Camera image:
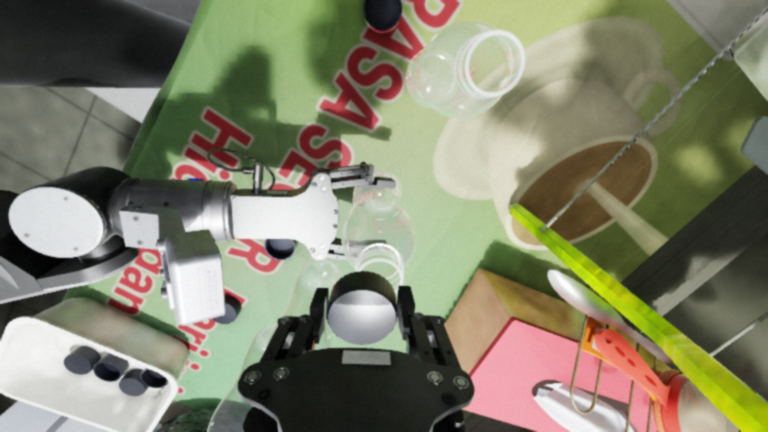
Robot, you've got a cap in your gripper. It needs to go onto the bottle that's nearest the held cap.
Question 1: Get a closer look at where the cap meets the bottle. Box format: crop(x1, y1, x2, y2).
crop(300, 240, 440, 380)
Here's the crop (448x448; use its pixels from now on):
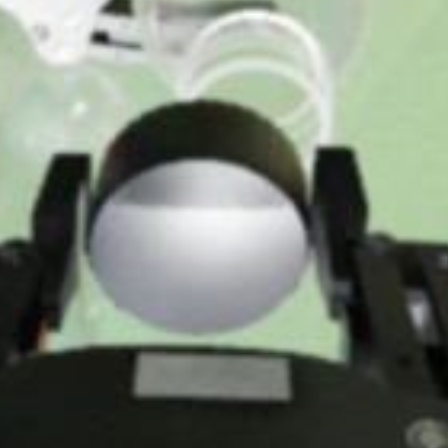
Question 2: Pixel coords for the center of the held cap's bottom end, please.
(202, 189)
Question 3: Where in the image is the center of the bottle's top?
(254, 129)
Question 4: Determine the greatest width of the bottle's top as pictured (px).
155
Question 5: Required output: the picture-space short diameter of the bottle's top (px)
133
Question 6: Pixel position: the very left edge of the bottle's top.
(176, 128)
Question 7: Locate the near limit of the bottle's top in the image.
(256, 60)
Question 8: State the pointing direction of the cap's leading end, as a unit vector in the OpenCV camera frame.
[-0.03, -0.37, 0.93]
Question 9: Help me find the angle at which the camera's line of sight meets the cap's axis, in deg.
36
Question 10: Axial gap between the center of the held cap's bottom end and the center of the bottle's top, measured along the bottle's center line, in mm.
24 mm
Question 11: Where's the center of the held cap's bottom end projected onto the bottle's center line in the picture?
(256, 197)
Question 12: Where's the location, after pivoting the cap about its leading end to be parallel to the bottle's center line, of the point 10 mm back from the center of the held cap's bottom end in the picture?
(200, 222)
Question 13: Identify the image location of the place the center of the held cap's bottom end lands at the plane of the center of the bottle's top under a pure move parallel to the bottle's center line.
(206, 122)
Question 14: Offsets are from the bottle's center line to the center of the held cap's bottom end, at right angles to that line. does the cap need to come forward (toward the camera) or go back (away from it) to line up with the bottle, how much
back, 2 mm
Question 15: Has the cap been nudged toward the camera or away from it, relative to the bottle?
Toward it
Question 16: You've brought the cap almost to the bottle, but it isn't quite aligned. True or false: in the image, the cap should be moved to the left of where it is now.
False
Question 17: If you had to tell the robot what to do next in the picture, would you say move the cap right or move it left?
I'd say move it right.
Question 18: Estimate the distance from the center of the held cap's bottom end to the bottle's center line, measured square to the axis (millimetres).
11
